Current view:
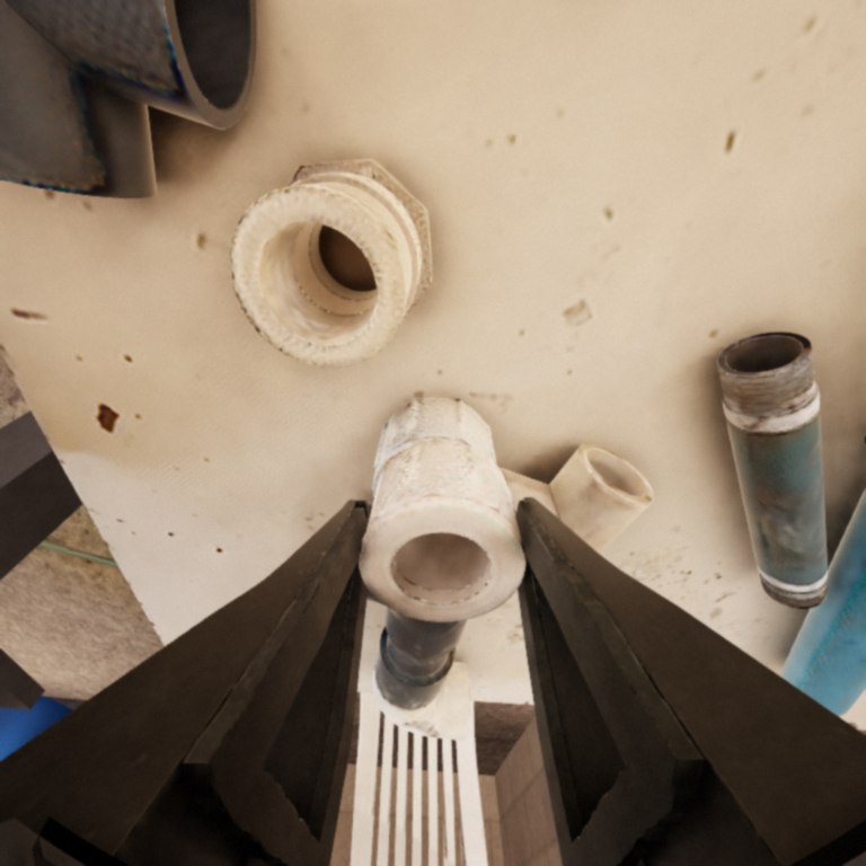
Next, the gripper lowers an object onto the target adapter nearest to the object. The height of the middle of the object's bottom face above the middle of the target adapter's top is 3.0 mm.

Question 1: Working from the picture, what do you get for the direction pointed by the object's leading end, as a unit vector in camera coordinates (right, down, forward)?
[0.02, -0.48, 0.88]
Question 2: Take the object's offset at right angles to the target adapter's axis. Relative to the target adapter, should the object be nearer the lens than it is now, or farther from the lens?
Farther
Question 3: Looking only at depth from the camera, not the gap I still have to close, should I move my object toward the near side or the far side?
Toward the far side.
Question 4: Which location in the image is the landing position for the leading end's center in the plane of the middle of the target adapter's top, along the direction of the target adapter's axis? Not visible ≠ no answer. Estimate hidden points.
x=442, y=489
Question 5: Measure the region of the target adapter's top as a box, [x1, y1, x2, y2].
[372, 444, 497, 536]
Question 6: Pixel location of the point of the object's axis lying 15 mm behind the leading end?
x=441, y=533
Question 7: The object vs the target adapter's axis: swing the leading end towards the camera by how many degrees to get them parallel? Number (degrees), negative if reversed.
6
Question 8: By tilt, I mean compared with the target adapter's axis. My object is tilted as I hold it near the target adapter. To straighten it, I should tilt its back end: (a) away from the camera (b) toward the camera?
a
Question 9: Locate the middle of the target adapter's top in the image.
x=434, y=495
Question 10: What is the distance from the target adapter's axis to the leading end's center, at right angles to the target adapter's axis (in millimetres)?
3.1
